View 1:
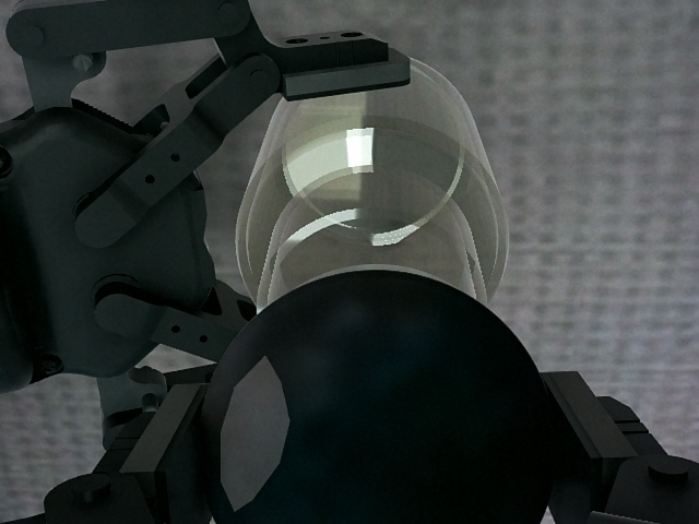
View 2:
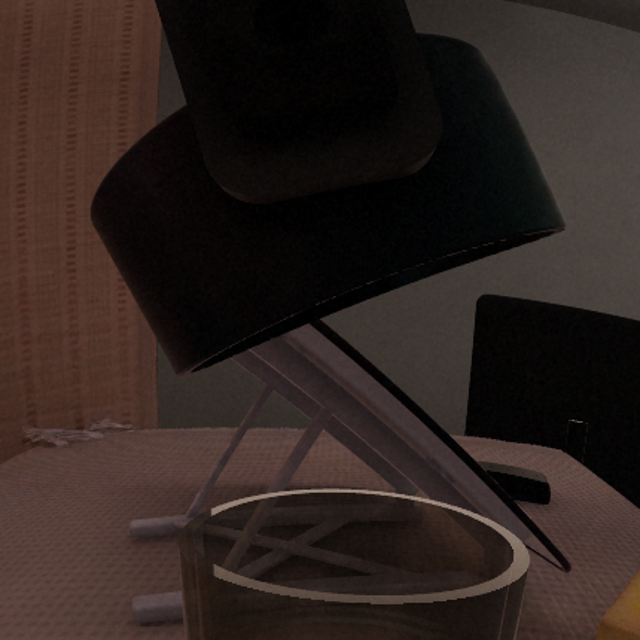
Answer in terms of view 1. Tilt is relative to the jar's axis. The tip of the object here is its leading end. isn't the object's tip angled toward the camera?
no
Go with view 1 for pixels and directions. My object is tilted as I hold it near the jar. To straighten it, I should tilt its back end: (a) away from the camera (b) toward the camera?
a
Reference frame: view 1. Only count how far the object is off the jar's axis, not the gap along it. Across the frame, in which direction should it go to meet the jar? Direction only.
left
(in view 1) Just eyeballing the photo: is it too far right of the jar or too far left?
It's too far right.
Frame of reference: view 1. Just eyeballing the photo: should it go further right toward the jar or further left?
It should go further left.
